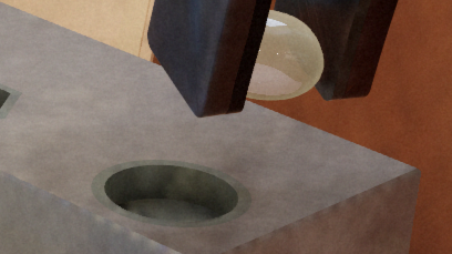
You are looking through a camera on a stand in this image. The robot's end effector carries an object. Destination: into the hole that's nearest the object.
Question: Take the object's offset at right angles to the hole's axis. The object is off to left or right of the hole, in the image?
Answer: Right
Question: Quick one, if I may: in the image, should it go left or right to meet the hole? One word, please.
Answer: left
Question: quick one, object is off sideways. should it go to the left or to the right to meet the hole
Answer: to the left
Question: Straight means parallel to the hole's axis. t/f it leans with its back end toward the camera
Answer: true
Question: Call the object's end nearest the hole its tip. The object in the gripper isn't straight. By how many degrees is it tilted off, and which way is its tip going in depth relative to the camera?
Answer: 8°, tip away from the camera
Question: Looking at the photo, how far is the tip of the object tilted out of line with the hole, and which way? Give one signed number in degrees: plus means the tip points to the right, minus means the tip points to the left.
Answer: -2°
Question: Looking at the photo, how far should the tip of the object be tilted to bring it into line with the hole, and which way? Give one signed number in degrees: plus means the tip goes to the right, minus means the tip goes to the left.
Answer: 2°
